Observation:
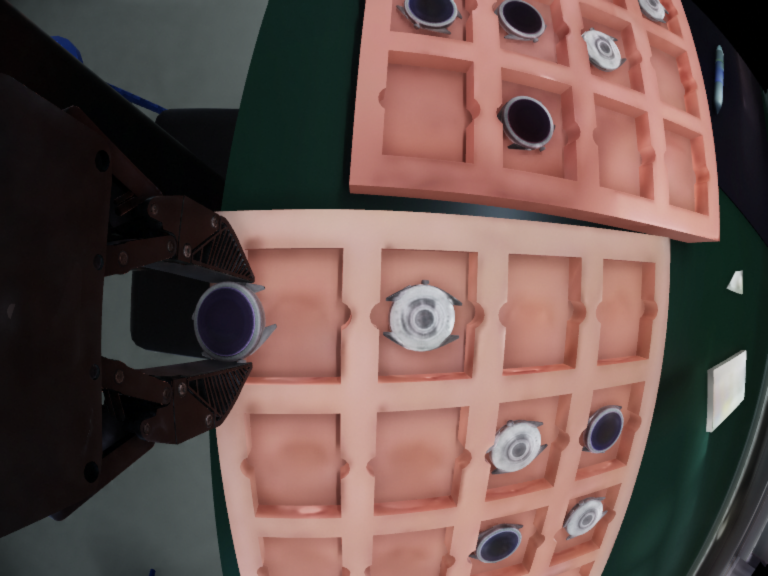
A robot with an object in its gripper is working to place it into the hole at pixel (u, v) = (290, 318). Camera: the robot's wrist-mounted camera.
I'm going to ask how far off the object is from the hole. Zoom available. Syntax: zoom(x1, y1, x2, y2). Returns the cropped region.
zoom(90, 180, 450, 540)
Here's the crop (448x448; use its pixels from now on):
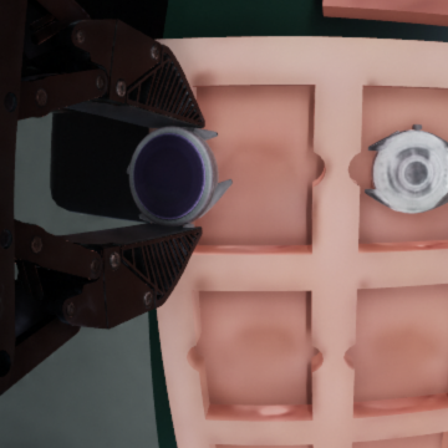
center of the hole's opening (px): (249, 172)
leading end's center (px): (179, 176)
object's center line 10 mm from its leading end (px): (167, 176)
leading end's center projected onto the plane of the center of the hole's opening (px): (187, 171)
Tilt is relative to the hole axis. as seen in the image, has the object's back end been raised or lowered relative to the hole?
it's been raised.
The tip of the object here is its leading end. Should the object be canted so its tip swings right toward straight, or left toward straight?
Left
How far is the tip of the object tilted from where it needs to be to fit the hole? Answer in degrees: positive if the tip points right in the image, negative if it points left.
+14°
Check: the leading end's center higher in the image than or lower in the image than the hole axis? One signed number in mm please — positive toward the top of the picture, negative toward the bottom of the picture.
0
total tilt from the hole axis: 17°
